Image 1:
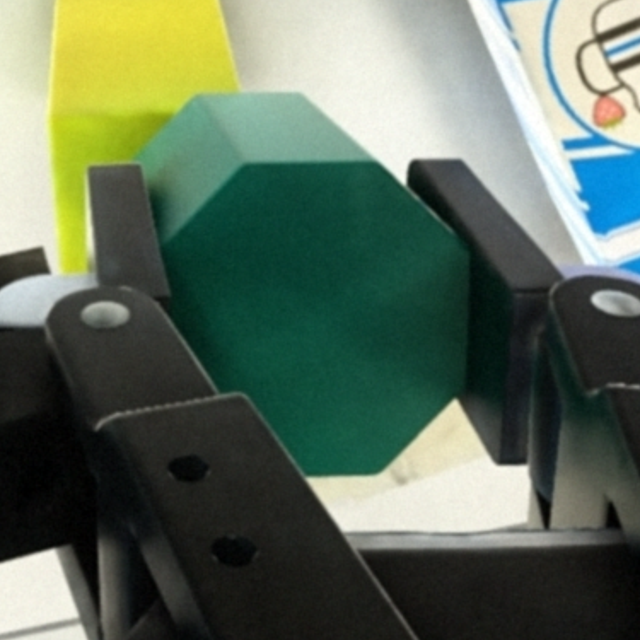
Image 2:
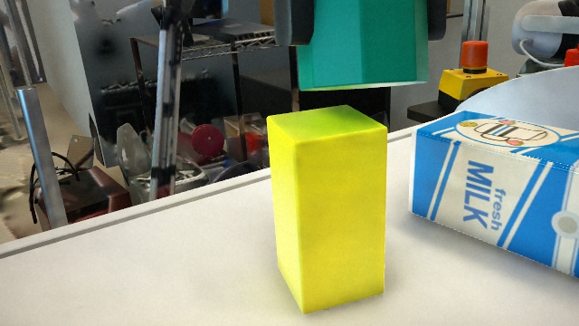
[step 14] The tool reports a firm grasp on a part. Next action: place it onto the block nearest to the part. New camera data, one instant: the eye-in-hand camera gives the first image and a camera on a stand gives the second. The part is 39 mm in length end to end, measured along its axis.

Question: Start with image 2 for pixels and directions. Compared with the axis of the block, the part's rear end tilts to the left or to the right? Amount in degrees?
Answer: Left, 2°
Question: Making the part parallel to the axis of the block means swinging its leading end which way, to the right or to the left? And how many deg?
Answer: Left, 2°
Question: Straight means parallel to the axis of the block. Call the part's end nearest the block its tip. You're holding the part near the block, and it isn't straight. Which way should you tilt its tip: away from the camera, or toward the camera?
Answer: away
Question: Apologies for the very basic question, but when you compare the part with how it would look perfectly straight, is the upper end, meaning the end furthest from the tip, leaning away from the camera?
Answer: Yes
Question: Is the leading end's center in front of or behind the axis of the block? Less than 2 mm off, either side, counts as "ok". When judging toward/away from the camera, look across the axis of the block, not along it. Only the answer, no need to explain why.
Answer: Behind
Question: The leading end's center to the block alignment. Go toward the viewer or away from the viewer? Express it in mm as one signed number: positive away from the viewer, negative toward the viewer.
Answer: -6.5
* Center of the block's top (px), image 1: (150,198)
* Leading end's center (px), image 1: (250,219)
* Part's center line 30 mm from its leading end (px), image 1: (295,294)
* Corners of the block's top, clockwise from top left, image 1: (45,117), (247,107), (250,275), (59,283)
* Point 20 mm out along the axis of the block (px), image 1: (156,274)
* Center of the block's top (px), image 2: (323,120)
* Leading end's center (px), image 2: (363,86)
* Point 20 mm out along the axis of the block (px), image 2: (321,55)
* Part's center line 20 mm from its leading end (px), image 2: (360,21)
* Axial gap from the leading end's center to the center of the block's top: 8.8 mm
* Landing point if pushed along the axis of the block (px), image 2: (363,113)
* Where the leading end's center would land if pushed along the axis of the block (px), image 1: (243,188)
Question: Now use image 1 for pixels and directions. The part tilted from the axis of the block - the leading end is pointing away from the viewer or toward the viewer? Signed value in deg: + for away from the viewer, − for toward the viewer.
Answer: +14
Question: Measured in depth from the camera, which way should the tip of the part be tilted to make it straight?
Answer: Toward the camera
